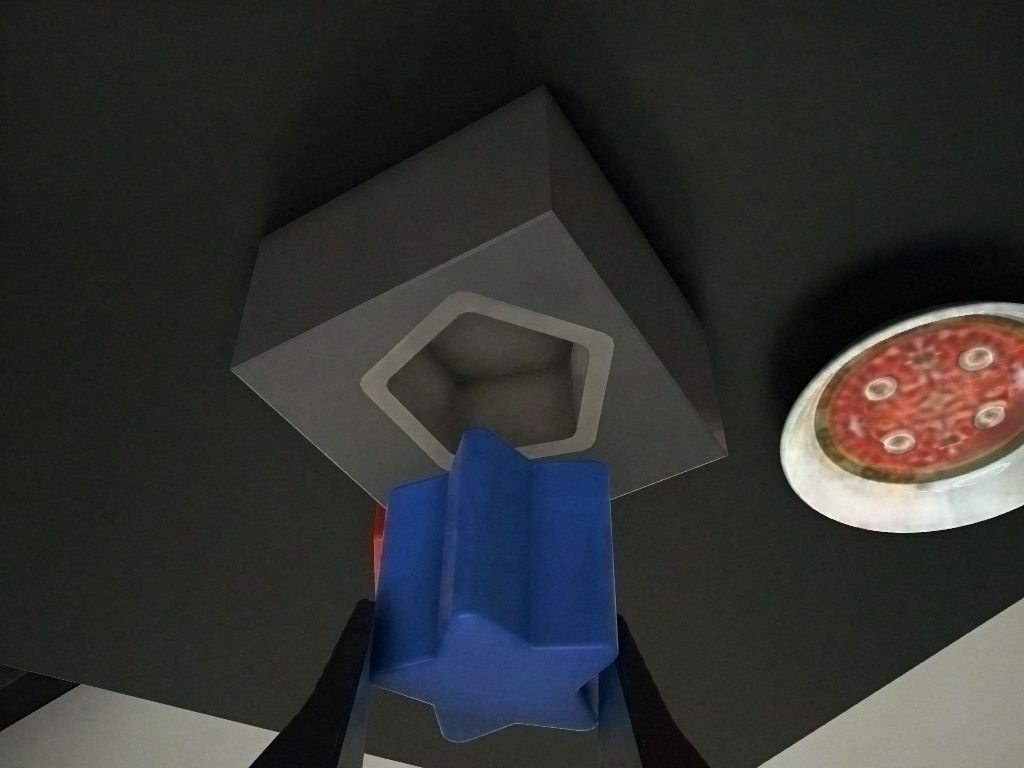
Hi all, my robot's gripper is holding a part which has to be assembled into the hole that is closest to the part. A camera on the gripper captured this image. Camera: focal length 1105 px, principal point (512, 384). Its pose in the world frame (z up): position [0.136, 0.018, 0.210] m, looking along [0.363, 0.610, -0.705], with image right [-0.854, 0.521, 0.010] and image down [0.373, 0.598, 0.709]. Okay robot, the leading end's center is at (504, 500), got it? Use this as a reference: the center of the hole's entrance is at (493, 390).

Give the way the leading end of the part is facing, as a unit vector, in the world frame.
[-0.03, 0.01, -1.00]
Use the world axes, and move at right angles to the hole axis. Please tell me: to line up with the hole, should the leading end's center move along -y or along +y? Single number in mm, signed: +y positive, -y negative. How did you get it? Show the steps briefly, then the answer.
Move right ≈ -2.0 mm, along [-0.85, 0.53, 0.00]
Move farther from the camera ≈ 0.0 mm, along [0.53, 0.85, 0.00]
y: -2.0 × 0.53 + 0.0 × 0.85 = -1.1 mm
=> -1.1
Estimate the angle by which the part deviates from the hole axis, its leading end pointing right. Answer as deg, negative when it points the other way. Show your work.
Leading end at (504, 500)
30 mm back along its center line: (500, 636)
If it were straight, that would be at (505, 635)
The difference has a component of 5.0 px left
At about 5.73 px/mm, that's 5.0 / 5.73 = 0.9 mm
Its rear end leans asin(0.9 / 30) = 2° that way, so its leading end points right
=> 2
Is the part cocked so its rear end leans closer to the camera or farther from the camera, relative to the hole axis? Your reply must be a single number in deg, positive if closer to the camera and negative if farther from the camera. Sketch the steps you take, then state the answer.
Leading end at (504, 500)
30 mm back along its center line: (500, 636)
If it were straight, that would be at (505, 635)
The difference has a component of 0.7 px farther from the camera
At about 3.11 px/mm, that's 0.7 / 3.11 = 0.2 mm
Its rear end leans asin(0.2 / 30) = 0° that way
=> 0
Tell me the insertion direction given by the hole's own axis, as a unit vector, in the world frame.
[0.00, 0.00, -1.00]
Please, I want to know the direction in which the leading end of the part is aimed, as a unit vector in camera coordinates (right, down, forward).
[0.02, -0.71, 0.70]
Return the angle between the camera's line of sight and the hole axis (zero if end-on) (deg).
46
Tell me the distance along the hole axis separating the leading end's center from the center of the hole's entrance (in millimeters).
30.0
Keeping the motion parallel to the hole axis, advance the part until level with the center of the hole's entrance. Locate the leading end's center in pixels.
(503, 390)
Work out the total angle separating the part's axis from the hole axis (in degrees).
2
